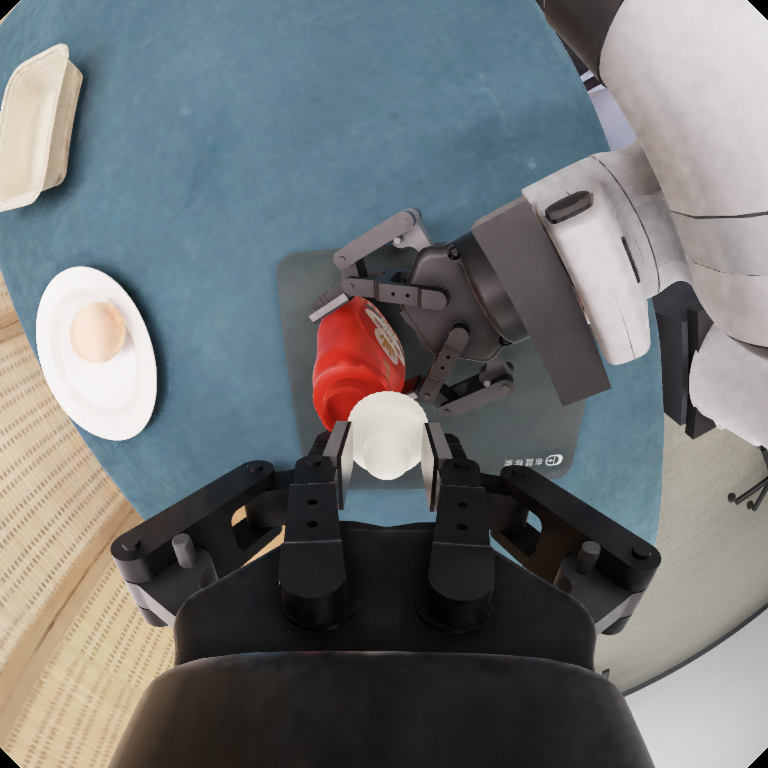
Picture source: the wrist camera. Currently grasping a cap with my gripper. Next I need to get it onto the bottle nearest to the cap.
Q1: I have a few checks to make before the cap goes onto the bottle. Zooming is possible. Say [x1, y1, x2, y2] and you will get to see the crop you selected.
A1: [250, 300, 490, 540]
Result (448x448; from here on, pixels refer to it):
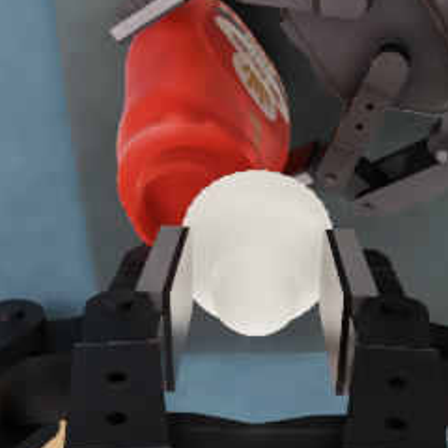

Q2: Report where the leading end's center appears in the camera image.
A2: [257, 238]

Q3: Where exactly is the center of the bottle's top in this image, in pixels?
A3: [185, 214]

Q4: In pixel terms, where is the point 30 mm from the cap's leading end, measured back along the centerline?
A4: [255, 306]

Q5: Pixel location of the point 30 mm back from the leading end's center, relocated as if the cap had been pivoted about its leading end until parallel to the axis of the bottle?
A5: [255, 306]

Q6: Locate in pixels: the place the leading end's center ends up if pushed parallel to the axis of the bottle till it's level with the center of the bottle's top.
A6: [257, 221]

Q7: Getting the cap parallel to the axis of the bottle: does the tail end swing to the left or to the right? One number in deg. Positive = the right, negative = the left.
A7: 0
